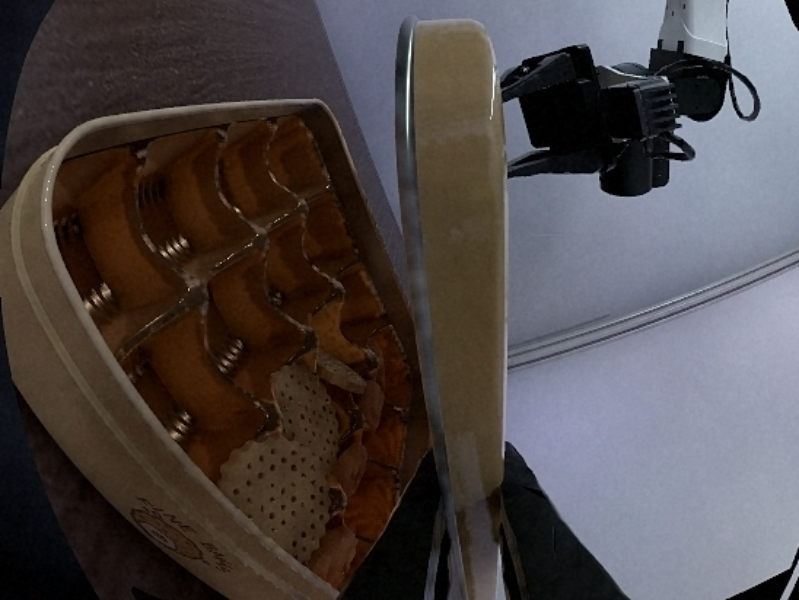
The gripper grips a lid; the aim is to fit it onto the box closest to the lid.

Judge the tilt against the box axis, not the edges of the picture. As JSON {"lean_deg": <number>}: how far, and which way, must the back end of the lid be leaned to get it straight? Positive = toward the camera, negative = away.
{"lean_deg": 8}
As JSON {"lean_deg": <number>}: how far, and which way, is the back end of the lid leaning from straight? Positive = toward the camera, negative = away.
{"lean_deg": -8}
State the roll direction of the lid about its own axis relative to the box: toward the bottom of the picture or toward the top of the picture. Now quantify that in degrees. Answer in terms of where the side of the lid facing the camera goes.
4° down
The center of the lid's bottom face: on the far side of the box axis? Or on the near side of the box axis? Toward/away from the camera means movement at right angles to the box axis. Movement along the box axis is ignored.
far side
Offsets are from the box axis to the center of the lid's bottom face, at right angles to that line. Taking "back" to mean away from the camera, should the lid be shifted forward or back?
forward
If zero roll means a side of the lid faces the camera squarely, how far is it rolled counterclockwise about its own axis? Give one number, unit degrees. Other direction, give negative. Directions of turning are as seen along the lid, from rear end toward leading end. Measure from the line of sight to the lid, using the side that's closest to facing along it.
+32
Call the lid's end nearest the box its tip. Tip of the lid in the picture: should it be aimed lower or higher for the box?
lower
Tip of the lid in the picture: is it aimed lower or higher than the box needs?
higher
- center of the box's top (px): (349, 330)
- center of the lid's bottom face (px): (444, 303)
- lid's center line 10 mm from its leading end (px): (469, 301)
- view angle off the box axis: 66°
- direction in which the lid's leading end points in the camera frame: [-1.00, 0.06, -0.03]
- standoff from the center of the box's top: 36.6 mm
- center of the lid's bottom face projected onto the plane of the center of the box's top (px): (360, 326)
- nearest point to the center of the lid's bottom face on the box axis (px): (439, 306)
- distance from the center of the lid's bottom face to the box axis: 11.9 mm
